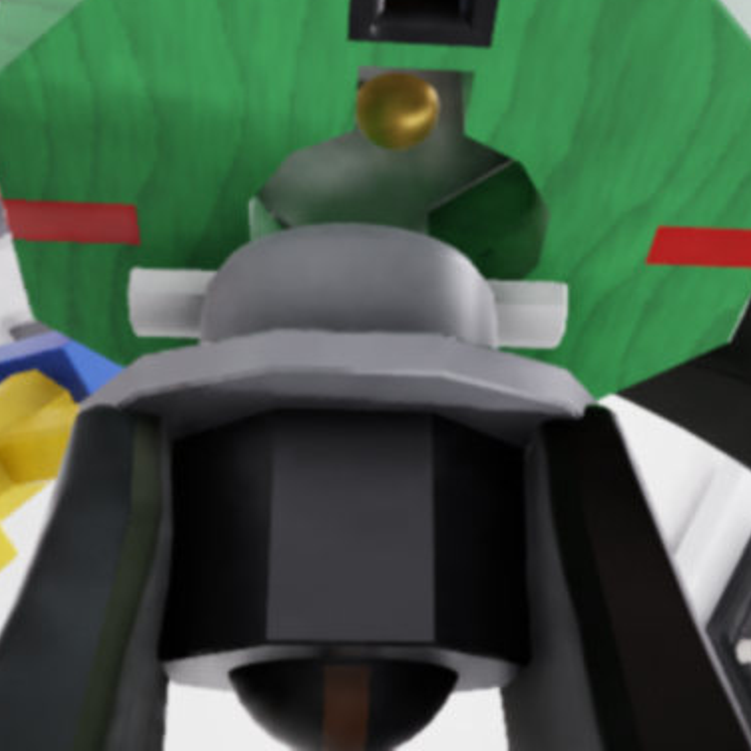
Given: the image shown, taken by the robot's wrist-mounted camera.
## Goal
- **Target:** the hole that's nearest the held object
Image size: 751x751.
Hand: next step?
Swing the held object's back end 13° to the near side, pivoting on its leading end. Shift the held object 4 mm right. Then slide it straight in.
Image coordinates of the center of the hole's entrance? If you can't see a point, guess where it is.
(400, 233)
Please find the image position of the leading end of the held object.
(350, 281)
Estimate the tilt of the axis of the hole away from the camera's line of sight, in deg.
49°
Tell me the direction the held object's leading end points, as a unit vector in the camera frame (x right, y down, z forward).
[0.00, -0.92, 0.38]
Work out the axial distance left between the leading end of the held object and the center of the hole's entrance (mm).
5 mm
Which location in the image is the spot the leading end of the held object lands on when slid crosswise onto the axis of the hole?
(400, 281)
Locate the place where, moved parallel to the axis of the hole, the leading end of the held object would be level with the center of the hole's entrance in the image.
(350, 233)
